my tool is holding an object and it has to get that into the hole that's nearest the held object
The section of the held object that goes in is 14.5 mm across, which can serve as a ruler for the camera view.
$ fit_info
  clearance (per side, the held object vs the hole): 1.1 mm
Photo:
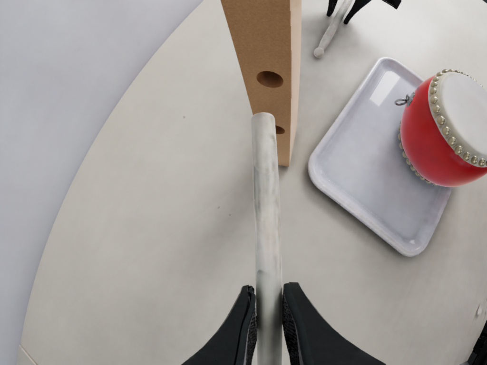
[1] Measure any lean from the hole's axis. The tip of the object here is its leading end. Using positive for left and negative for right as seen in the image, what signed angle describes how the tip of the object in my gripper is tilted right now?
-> 15°

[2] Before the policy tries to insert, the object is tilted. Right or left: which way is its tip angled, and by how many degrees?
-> Left, 15 degrees

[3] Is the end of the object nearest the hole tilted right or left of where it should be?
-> left

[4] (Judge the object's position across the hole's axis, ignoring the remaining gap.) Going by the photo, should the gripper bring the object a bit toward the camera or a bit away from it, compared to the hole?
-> A bit toward the camera, 9.1 mm.

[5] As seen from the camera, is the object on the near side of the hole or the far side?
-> far
